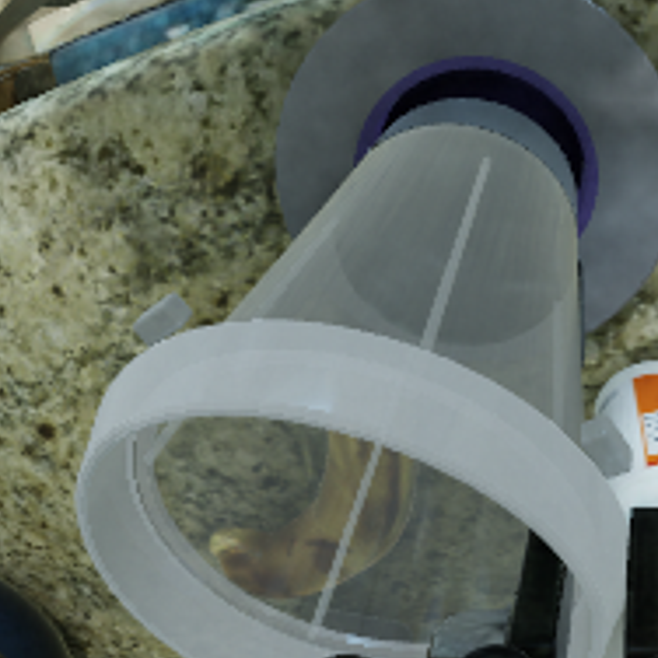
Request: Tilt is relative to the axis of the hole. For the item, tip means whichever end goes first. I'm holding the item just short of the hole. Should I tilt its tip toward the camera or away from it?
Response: Away from the camera.

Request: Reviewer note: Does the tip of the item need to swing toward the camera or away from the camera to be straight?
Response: The tip needs to swing 10° away from the camera.

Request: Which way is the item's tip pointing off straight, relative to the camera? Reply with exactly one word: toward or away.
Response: toward

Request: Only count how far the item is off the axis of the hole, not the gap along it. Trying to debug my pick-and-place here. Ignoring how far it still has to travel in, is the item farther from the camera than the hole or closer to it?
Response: Farther

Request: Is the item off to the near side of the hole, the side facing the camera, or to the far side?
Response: far

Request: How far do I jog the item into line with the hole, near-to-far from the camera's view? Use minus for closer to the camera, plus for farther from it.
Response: -4.4 mm
